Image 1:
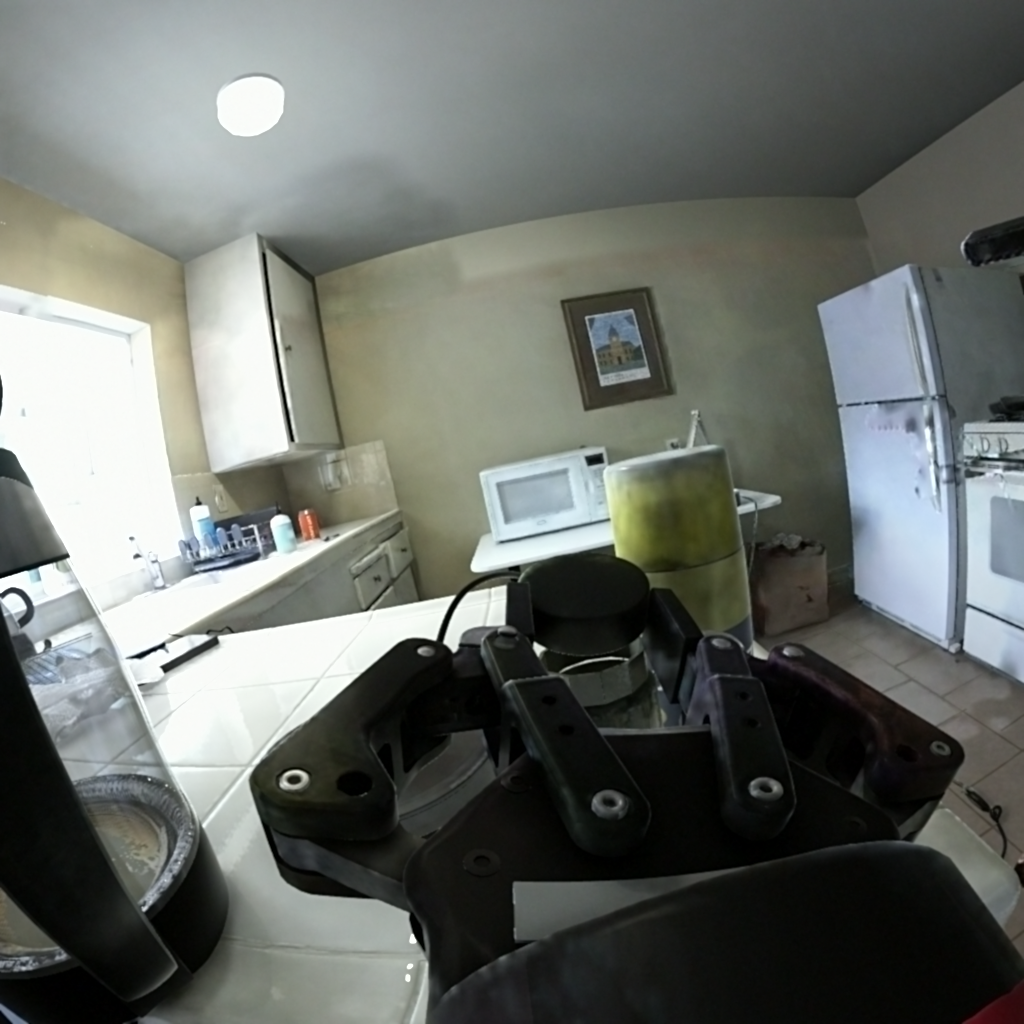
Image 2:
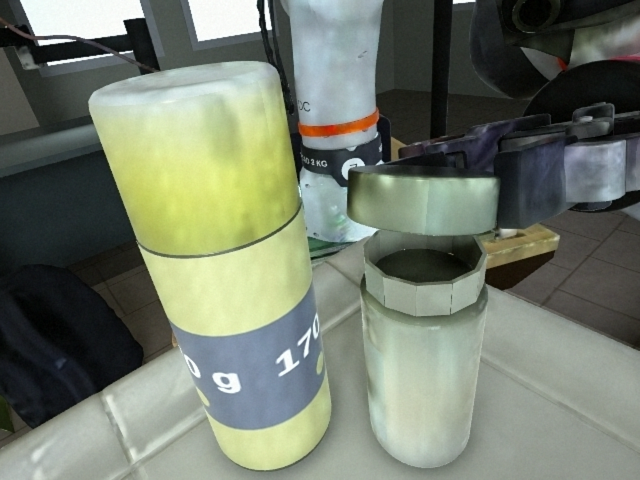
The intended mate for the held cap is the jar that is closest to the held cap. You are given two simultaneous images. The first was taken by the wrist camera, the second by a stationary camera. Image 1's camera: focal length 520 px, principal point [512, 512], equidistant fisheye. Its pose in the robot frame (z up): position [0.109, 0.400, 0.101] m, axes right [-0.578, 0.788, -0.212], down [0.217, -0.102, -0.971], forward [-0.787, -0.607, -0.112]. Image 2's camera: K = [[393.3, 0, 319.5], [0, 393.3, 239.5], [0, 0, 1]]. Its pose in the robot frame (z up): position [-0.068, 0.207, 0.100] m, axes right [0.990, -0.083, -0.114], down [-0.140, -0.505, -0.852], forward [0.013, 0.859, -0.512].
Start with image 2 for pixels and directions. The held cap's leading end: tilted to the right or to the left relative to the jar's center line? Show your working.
Leading end at [417, 218]
10 mm back along its center line: [420, 185]
If it were straight, that would be at [418, 188]
The difference has a component of 2.3 px to the right
At about 3.52 px/mm, that's 2.3 / 3.52 = 0.7 mm
Its rear end leans asin(0.7 / 10) = 4° that way, so its leading end points to the left
Answer: Left
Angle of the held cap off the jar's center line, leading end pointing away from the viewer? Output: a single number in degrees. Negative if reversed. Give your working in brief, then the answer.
If it were straight, the held cap would be seen about 61° from end-on
It's seen about 79° from end-on
Its rear end leans 79 - 61 = 18° away from the viewer, so its leading end points toward the viewer
Answer: -18
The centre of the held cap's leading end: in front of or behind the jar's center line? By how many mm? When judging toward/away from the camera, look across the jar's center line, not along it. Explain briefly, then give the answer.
Image 2: leading end at [417, 218], jar at [422, 248]
Image 1: leading end at [583, 617], jar at [590, 651]
Let g be the gap along the axis, d the offset away from image 2's camera, and s the offset to the right in image 2
s ≈ -1.5 mm
In image 2 it looks 9.2 mm out along the axis: 0.84 g + 0.54 d = 9.2
In image 1 it looks 12.0 mm out along the axis: 0.92 g - 0.3 d - 0.26 s = 12.0
Solving: g = 12.1 mm, d = -1.7 mm
Answer: 1.7 mm in front
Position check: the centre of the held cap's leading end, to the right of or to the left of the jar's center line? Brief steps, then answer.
Leading end at [417, 218], jar at [422, 248]
Gap along the axis ≈ 12.1 mm
Pushed straight on, it lands at [417, 251]
Its miss has a component of 4.7 px to the left
Scale that way ≈ 3.22 px/mm
Offset = 4.7 / 3.22 = 1.5 mm
Answer: Left
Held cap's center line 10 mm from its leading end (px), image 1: [583, 592]
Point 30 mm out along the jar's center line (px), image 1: [574, 569]
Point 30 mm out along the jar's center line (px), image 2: [424, 159]
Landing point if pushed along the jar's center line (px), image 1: [589, 648]
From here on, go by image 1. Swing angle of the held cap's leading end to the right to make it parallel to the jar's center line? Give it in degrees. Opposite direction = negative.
8
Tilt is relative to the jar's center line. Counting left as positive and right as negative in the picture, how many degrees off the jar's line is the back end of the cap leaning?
-8°
